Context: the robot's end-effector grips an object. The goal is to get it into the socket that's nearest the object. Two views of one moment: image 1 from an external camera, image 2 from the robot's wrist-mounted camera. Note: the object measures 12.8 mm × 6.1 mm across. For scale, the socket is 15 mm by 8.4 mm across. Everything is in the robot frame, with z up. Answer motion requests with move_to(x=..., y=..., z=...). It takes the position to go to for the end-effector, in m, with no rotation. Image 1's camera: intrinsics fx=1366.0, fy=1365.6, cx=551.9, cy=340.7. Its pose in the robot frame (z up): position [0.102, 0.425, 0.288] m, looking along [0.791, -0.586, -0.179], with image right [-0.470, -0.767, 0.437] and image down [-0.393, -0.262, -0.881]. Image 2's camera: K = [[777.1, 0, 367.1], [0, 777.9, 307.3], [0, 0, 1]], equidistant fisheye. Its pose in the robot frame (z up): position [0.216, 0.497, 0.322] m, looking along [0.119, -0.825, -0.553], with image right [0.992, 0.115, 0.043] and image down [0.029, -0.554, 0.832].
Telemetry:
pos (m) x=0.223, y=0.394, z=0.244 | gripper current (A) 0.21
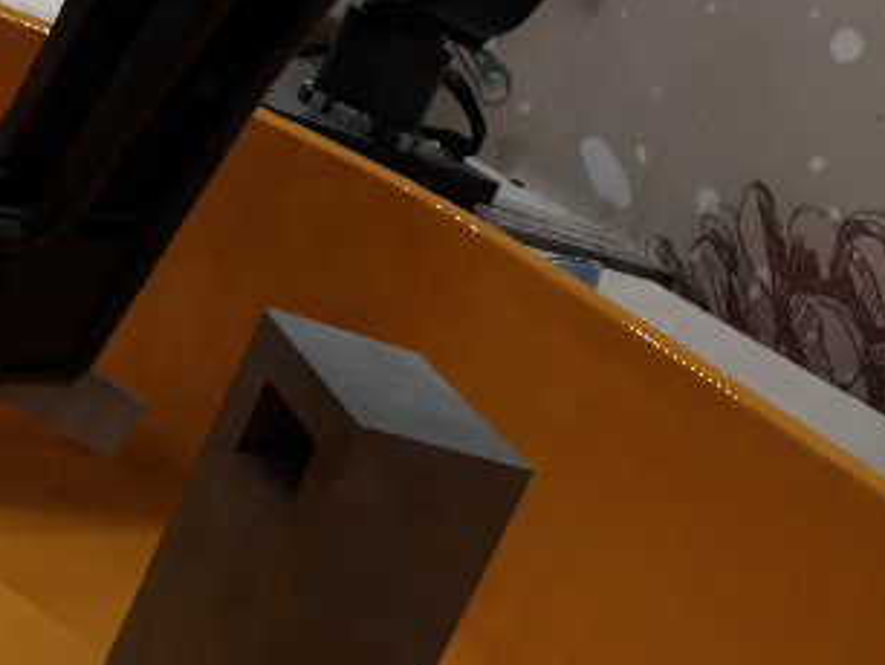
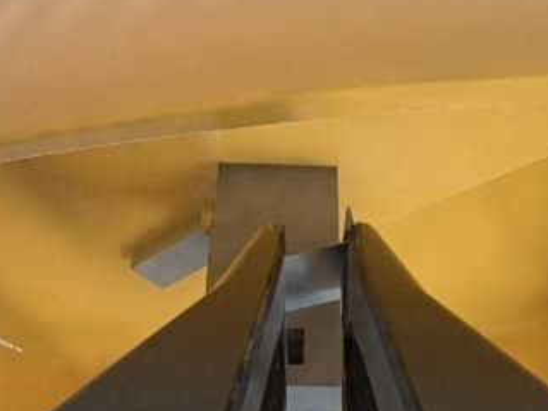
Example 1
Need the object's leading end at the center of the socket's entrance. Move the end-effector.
move_to(x=0.215, y=0.380, z=0.248)
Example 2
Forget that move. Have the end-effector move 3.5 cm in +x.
move_to(x=0.258, y=0.394, z=0.244)
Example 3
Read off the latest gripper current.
0.21 A
